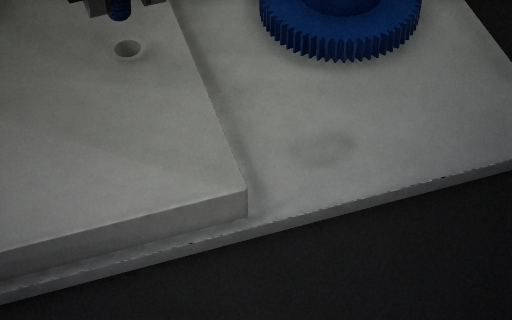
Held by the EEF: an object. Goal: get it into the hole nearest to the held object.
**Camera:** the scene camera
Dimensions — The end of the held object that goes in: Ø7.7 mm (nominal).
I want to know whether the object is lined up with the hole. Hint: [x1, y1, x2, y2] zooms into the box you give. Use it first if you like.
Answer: [90, 0, 200, 110]
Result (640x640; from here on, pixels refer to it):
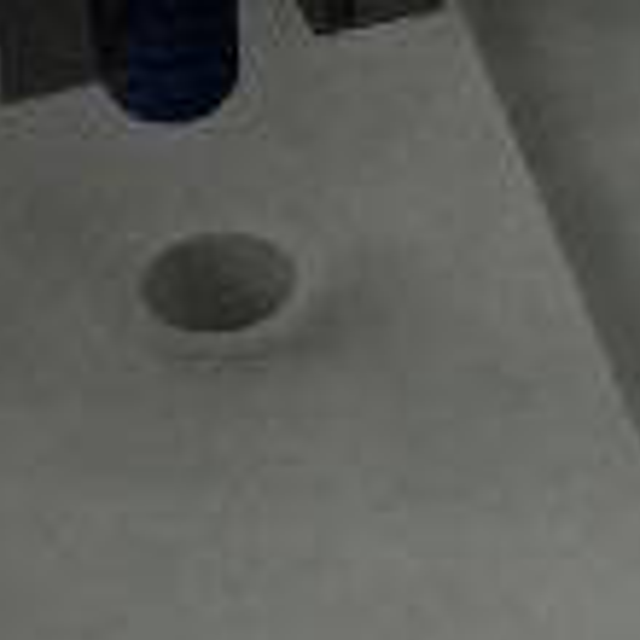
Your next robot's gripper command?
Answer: Swing the object's rear end 3° to the left and 16° further from the camera, pivoting on its leading end. Shift the object 0.9 mm to the right and 5.3 mm further from the camera. Then slide it straight in.
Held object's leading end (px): (171, 70)
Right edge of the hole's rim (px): (293, 269)
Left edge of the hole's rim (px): (143, 289)
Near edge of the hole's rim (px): (226, 329)
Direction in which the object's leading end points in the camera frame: [-0.09, 0.45, 0.89]
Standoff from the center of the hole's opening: 20.2 mm
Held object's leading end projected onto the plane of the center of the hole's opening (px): (211, 339)
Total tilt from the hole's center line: 17°
